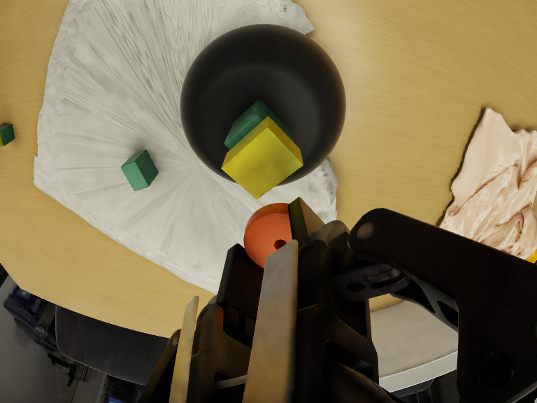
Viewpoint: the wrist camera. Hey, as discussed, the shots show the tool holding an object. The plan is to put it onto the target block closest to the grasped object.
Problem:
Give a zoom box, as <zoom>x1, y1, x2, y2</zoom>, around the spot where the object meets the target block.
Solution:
<zoom>150, 110, 360, 320</zoom>
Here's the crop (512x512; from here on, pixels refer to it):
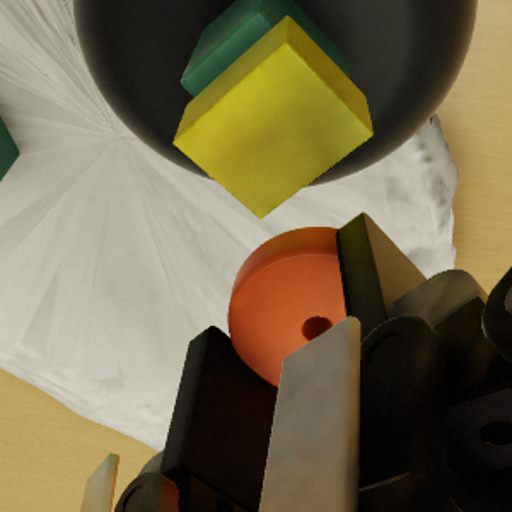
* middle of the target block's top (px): [272, 138]
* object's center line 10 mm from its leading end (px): [317, 327]
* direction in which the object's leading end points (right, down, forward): [0.03, -0.44, 0.90]
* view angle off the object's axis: 33.1°
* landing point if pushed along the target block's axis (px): [315, 226]

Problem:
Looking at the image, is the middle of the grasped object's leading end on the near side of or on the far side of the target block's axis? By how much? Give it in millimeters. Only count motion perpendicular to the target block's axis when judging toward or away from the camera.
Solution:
24.0 mm to the far side

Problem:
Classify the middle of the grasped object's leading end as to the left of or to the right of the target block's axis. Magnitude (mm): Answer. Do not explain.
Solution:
10.6 mm right

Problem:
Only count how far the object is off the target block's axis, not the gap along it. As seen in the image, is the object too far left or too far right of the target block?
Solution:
Too far right

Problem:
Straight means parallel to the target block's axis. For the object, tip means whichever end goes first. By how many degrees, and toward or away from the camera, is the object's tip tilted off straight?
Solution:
10.5 degrees, away from the camera.

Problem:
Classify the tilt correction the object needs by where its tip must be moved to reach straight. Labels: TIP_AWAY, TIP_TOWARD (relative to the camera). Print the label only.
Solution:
TIP_TOWARD
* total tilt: 10.5°
